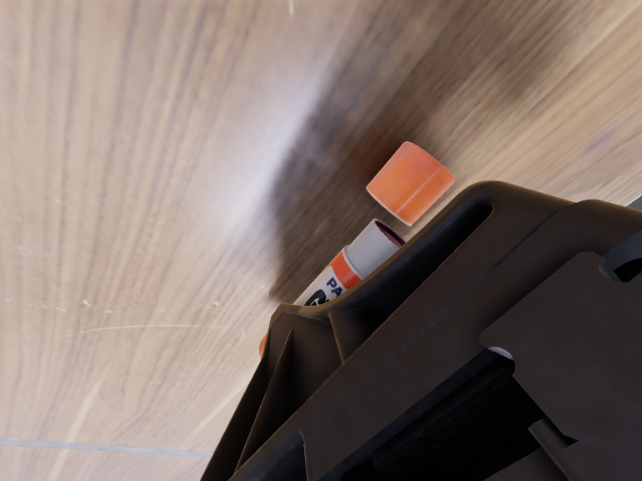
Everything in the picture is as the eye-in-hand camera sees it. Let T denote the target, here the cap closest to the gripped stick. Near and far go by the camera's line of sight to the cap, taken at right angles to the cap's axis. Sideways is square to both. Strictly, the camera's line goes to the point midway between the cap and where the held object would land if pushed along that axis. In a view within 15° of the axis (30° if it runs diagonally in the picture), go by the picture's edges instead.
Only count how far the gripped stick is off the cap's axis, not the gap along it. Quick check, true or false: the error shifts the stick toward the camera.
True
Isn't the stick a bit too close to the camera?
Yes
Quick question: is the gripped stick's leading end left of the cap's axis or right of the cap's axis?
Right
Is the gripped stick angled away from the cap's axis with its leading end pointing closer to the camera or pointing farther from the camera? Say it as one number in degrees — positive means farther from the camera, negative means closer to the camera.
0
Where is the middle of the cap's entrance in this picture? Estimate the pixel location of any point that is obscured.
[388, 206]
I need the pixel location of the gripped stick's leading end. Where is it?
[395, 237]
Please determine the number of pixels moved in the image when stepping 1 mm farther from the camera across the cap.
0.3
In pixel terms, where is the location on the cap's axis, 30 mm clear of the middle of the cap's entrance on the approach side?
[347, 250]
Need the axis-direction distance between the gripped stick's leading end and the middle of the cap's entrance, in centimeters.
0.65
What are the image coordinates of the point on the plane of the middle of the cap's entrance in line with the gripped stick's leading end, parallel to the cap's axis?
[406, 226]
